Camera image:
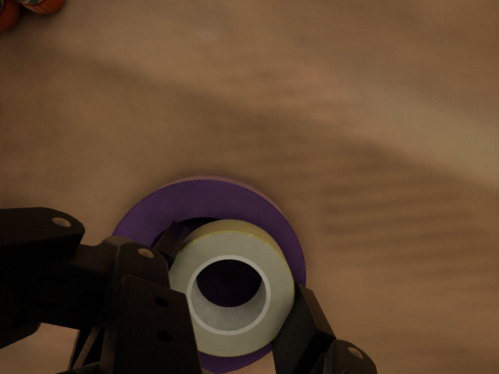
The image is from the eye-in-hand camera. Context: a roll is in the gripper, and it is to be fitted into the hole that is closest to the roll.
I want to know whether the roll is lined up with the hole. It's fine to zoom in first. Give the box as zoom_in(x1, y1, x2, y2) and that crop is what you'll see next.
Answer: zoom_in(100, 84, 390, 374)
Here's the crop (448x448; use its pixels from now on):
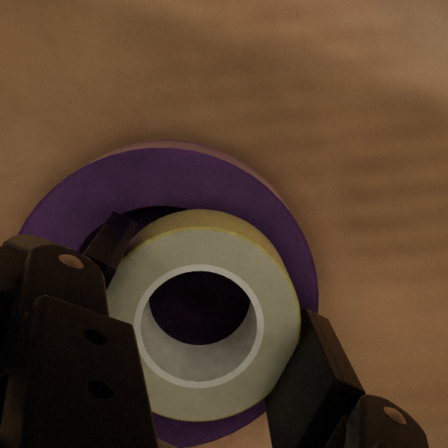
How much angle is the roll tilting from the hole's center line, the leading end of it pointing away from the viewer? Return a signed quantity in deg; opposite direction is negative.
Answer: 0
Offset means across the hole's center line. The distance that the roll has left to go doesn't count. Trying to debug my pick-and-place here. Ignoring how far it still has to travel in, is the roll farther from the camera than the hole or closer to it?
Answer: Closer
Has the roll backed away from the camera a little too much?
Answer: No
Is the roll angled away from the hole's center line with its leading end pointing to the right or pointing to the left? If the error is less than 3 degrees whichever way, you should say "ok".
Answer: ok
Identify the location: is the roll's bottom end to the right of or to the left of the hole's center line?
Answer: Right
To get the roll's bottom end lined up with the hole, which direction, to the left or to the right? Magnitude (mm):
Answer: 9.1 mm left
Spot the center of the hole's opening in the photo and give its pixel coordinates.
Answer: (162, 304)
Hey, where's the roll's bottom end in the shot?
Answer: (199, 296)
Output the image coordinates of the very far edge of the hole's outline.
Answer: (149, 398)
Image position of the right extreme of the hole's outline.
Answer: (261, 316)
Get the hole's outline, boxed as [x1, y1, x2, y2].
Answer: [61, 206, 262, 398]
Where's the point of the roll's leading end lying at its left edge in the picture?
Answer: (109, 286)
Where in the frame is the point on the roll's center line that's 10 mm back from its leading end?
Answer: (199, 312)
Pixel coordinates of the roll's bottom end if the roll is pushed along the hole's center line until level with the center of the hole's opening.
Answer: (199, 294)
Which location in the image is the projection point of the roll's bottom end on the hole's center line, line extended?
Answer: (161, 307)
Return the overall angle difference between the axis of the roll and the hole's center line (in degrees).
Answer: 1
